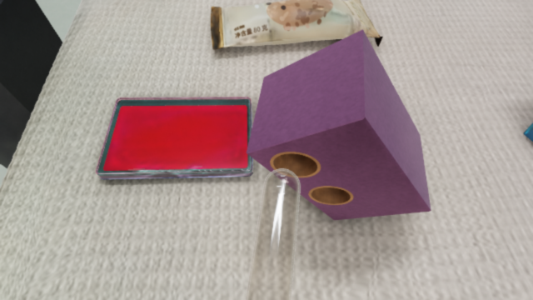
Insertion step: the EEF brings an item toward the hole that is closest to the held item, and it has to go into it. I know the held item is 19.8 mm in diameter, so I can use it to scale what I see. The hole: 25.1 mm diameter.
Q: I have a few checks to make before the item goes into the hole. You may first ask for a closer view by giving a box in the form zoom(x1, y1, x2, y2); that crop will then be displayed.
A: zoom(180, 100, 380, 300)
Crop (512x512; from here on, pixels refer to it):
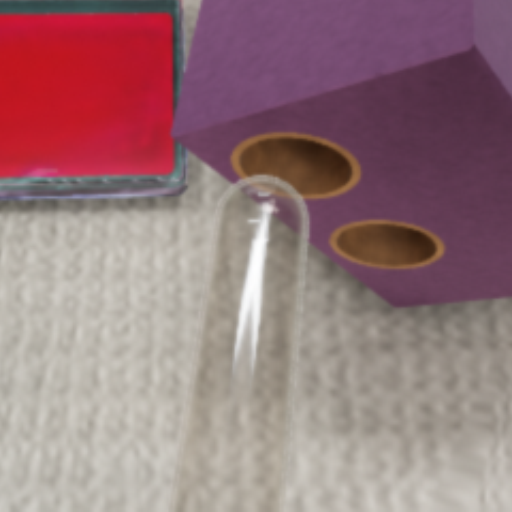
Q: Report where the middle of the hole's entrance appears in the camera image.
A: (295, 168)
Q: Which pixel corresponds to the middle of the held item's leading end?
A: (266, 181)
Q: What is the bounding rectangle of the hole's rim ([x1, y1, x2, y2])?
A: [239, 137, 352, 195]
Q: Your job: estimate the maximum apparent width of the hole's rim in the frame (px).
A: 114
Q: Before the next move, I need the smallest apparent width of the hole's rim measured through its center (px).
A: 56
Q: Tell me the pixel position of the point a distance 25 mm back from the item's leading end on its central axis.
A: (253, 291)
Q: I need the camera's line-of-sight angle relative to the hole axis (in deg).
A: 60
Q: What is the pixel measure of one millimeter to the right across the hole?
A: 4.5
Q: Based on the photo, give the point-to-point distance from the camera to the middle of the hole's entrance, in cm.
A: 16.8 cm
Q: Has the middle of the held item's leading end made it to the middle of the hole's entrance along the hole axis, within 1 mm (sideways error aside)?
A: no
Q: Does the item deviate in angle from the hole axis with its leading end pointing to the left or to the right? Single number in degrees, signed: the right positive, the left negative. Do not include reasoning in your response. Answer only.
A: -1
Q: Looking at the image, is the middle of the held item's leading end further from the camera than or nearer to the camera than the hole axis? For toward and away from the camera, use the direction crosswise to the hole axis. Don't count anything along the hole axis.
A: nearer
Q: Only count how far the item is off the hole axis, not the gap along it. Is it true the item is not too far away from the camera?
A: Yes
